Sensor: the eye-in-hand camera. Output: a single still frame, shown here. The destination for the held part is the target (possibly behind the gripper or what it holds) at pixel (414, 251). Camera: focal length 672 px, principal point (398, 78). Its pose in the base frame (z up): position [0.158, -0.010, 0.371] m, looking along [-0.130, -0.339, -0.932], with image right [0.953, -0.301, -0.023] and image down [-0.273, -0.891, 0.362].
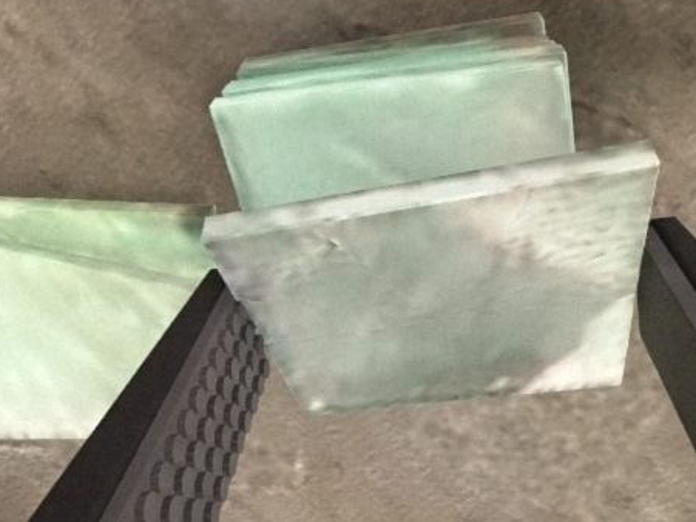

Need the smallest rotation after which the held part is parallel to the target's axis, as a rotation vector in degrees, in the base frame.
[-20, 3, 0]
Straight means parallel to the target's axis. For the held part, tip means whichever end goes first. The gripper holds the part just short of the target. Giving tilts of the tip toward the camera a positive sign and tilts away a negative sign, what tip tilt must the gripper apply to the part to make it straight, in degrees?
-20°
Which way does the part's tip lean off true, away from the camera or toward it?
Toward
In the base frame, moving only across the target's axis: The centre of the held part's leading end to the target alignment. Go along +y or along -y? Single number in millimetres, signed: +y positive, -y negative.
1.3
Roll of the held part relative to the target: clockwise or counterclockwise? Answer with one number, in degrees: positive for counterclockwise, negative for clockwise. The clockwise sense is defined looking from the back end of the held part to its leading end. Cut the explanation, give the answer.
-1
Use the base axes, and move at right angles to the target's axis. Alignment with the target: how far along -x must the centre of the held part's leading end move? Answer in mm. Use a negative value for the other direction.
4.6
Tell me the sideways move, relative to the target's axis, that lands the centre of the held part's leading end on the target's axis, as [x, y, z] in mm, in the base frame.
[-4.6, 1.3, 0.0]
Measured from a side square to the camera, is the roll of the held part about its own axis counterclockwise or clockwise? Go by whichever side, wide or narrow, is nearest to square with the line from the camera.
counterclockwise
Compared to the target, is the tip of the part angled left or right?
Left.
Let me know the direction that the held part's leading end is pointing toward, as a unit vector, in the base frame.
[0.05, 0.35, -0.94]
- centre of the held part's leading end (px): (441, 298)
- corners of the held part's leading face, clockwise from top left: (192, 199), (650, 142), (618, 369), (306, 400)
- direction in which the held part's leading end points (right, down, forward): [-0.03, -0.66, 0.75]
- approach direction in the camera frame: [0.02, -0.36, 0.93]
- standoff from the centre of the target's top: 13.5 mm
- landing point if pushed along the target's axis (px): (439, 251)
